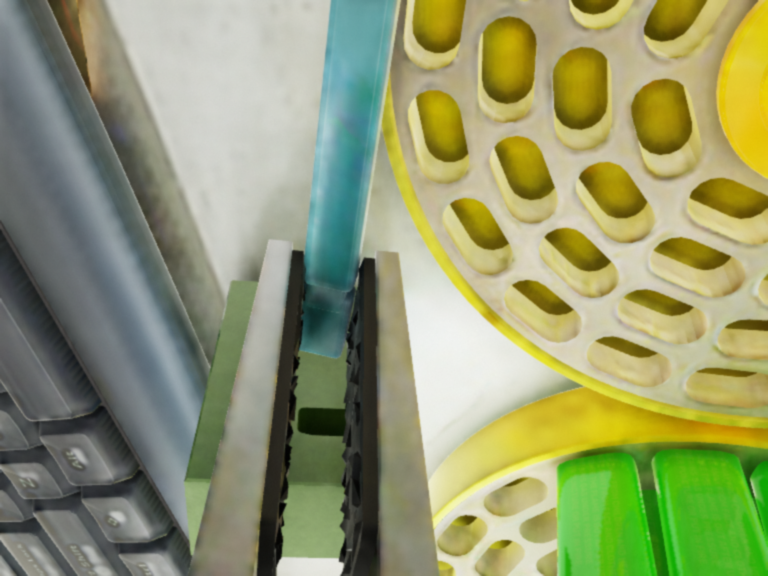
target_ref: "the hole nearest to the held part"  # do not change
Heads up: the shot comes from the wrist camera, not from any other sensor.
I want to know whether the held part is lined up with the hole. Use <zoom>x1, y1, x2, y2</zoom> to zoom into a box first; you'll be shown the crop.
<zoom>130, 120, 500, 490</zoom>
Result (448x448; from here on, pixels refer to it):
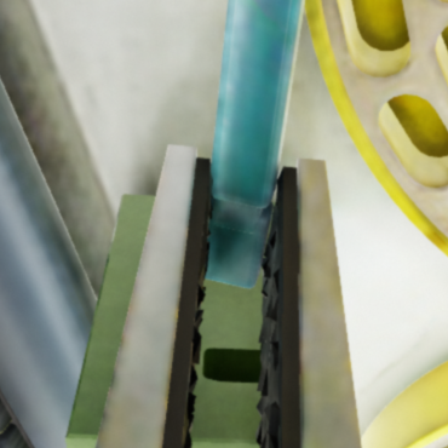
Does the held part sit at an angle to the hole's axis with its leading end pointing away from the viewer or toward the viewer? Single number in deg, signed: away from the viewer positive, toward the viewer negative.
-1
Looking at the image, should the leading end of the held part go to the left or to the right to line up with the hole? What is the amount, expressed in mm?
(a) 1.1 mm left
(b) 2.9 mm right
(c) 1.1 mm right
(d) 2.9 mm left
b
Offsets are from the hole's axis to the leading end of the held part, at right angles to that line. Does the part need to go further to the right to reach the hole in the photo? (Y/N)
Y
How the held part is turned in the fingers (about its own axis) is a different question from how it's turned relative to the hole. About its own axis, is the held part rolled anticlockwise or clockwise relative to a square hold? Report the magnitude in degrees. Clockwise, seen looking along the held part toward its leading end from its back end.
clockwise, 12 degrees
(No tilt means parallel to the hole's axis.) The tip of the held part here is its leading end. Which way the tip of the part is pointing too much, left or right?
It points too much to the left.
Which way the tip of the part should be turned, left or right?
It should be turned to the right.
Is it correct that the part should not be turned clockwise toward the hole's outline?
Yes
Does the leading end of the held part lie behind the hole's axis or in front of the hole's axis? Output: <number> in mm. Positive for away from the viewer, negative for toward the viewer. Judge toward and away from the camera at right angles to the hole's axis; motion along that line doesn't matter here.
-0.1
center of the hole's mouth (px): (239, 365)
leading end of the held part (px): (227, 276)
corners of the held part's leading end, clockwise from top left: (201, 259), (260, 273), (253, 293), (192, 278)
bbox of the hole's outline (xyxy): [202, 348, 276, 383]
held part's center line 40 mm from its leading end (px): (259, 35)
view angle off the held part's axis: 51 degrees
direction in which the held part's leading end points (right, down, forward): [-0.16, 0.82, 0.55]
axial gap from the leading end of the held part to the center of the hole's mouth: 19.2 mm
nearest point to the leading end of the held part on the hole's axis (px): (246, 276)
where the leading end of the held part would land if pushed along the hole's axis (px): (222, 365)
